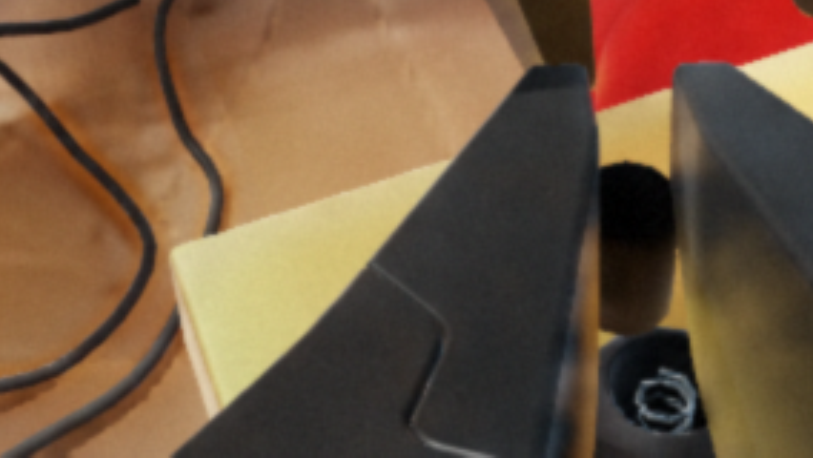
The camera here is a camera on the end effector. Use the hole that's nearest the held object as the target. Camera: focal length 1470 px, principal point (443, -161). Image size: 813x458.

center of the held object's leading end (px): (623, 295)
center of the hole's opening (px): (667, 382)
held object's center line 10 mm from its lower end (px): (628, 221)
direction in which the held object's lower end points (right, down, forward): [0.04, 0.76, 0.65]
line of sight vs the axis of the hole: 38 deg
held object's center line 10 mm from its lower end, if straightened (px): (626, 204)
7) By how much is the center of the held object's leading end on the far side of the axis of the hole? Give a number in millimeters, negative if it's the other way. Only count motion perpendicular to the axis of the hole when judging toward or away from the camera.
+1.6
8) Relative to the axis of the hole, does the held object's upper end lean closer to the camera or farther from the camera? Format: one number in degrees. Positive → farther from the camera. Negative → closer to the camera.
-9
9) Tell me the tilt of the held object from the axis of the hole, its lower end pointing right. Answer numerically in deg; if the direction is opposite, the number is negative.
-1
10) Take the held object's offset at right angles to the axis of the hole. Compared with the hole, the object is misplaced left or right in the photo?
Left
